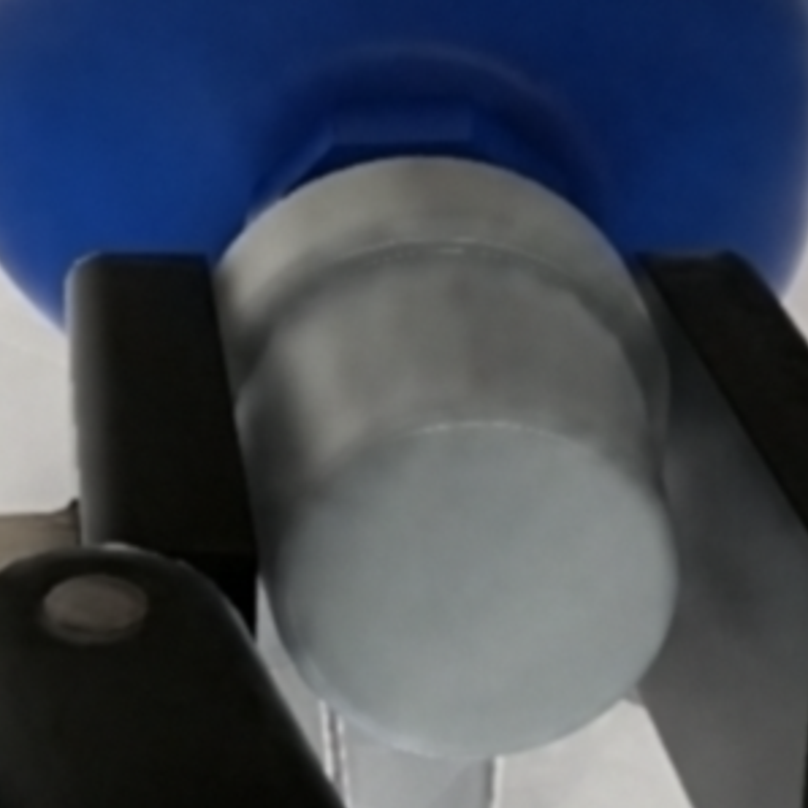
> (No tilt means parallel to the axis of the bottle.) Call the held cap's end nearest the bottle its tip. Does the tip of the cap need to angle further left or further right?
Further right
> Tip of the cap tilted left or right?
Left
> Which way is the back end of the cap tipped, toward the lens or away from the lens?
Away from the lens
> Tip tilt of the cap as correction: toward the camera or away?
As correction, the tip should be tilted 3.1° away from the camera.
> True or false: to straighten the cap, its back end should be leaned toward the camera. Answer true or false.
true
